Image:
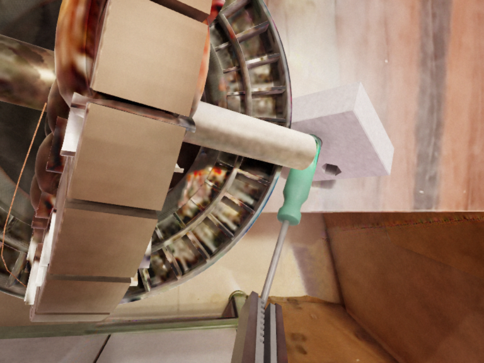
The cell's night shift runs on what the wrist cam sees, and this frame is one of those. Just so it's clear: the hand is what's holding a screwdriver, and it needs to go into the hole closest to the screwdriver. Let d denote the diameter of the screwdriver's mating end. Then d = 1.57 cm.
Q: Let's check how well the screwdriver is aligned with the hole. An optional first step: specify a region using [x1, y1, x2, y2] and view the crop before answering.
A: [240, 100, 360, 220]
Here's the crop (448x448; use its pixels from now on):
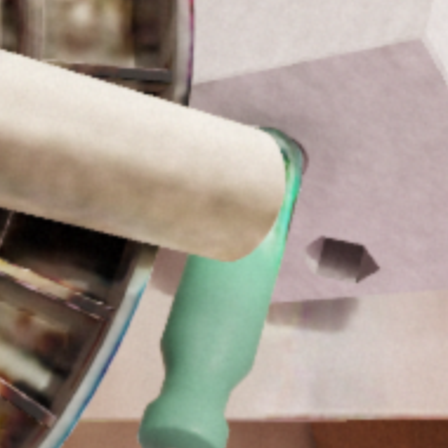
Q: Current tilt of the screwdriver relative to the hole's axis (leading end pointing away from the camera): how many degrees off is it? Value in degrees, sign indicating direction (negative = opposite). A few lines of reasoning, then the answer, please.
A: If it were straight, the screwdriver would be seen about 53° from end-on
It's seen about 49° from end-on
Its rear end leans 53 - 49 = 4° nearer to the camera, so its leading end points further from the camera
Answer: +4
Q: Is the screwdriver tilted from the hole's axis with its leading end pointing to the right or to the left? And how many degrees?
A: 0°
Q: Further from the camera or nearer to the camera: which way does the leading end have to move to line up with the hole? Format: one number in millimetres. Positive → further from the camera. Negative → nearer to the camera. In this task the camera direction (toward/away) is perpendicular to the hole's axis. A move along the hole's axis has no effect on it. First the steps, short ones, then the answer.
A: Leading end at x=267, y=145, hole at x=263, y=155
Gap along the axis ≈ 2.1 mm
Pushed straight in, it lands at x=270, y=136
Its miss has a component of 20.2 px nearer to the camera
Scale that way ≈ 3.3 px/mm
Offset = 20.2 / 3.3 = 6.1 mm
Answer: +6.1
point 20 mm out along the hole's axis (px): x=238, y=240
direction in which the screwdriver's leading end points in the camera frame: [0.31, -0.80, 0.51]
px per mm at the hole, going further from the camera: 3.2
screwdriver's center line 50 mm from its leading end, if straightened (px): x=198, y=376
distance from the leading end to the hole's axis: 6.1 mm
